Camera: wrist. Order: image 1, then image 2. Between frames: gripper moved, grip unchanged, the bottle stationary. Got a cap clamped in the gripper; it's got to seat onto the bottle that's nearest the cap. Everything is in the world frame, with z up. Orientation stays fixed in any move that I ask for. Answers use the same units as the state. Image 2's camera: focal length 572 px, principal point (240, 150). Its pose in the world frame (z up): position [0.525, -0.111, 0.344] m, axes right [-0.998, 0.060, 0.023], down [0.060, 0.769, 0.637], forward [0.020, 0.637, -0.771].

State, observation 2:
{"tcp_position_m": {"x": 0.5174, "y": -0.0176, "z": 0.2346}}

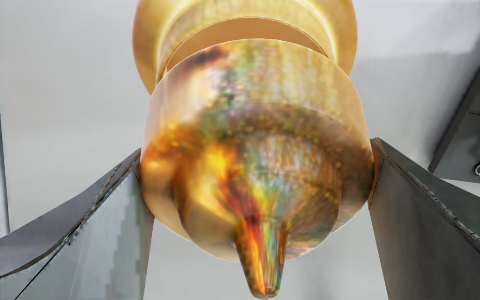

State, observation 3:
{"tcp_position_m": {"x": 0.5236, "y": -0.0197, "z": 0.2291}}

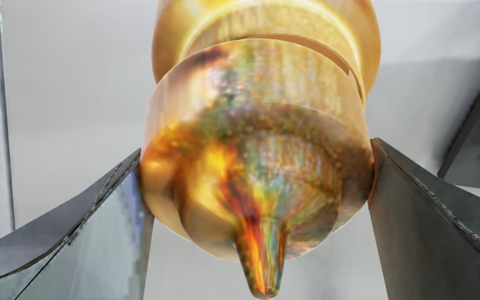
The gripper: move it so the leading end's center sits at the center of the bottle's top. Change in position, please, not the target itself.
{"x": -0.0050, "y": -0.0003, "z": -0.0048}

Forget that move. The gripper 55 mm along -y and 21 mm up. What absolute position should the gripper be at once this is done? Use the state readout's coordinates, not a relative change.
{"x": 0.5236, "y": -0.0747, "z": 0.2501}
